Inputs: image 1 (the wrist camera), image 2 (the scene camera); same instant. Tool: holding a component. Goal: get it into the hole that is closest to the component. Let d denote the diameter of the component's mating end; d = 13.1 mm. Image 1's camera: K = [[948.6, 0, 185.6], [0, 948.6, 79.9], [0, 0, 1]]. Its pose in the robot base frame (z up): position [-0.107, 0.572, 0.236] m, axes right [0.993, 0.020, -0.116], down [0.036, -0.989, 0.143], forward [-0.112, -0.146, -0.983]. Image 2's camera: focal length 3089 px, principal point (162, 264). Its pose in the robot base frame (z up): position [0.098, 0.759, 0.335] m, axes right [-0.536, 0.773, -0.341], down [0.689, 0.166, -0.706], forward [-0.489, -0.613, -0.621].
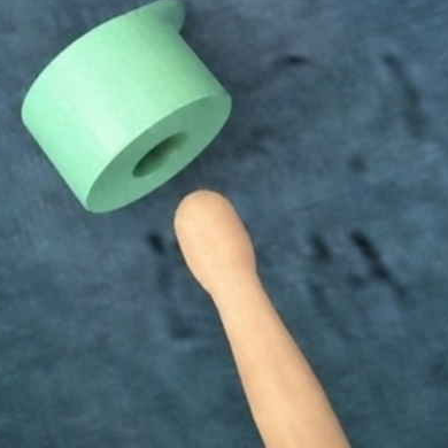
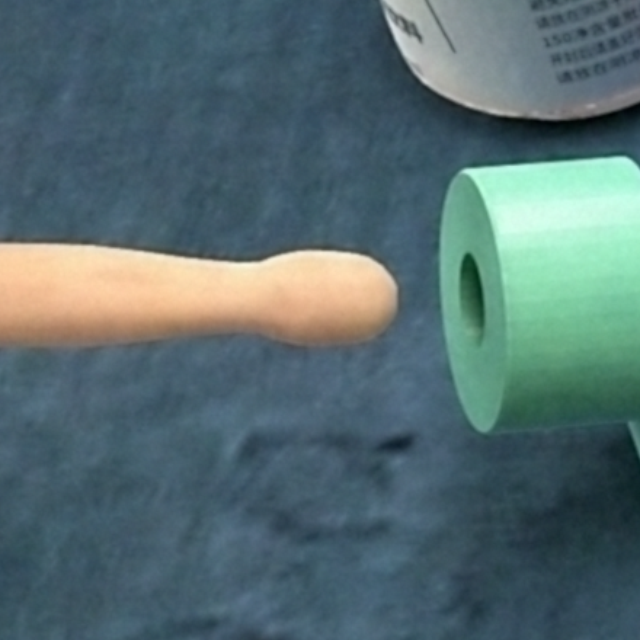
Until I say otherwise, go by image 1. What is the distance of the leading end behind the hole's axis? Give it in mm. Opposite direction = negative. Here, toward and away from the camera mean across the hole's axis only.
-2.7
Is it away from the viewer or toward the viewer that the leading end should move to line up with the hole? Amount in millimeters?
2.7 mm away
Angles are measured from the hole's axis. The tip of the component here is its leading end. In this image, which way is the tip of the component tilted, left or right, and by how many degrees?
Right, 13.3 degrees
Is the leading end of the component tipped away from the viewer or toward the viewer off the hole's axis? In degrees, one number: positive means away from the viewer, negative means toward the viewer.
-9.1
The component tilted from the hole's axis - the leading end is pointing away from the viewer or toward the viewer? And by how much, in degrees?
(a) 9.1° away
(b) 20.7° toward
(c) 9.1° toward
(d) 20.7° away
c
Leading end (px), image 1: (192, 193)
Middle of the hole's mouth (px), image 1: (160, 155)
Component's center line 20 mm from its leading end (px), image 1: (235, 288)
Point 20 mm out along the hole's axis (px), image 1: (219, 231)
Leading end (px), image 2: (396, 299)
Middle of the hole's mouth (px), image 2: (471, 302)
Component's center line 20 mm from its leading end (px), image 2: (252, 297)
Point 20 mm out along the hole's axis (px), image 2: (332, 314)
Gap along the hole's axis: 11.2 mm
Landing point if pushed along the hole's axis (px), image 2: (475, 292)
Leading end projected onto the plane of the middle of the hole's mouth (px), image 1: (159, 150)
